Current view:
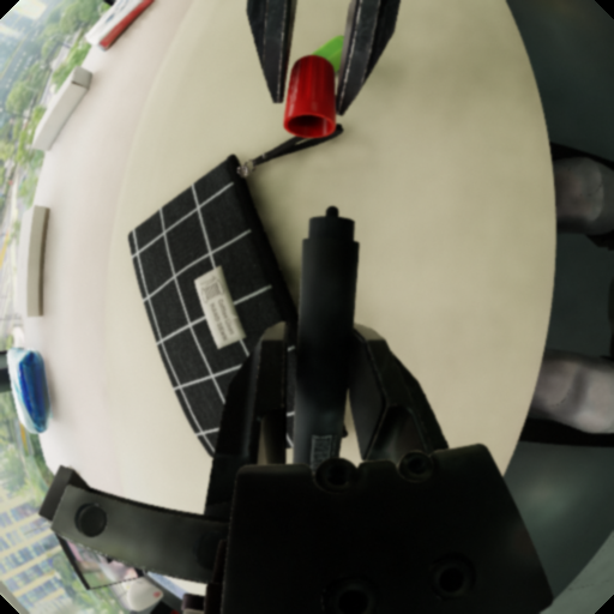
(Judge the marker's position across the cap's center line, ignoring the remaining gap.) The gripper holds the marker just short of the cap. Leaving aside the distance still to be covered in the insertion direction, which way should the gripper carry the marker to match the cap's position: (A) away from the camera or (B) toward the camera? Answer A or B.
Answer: A

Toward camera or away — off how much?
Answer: 2.8 mm toward the camera.

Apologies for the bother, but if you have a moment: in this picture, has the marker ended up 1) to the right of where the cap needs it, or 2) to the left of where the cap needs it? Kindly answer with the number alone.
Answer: 1

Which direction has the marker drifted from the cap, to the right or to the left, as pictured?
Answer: It has drifted to the right.

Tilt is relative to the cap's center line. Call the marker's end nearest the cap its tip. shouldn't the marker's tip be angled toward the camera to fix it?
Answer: no

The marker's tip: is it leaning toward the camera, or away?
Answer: toward
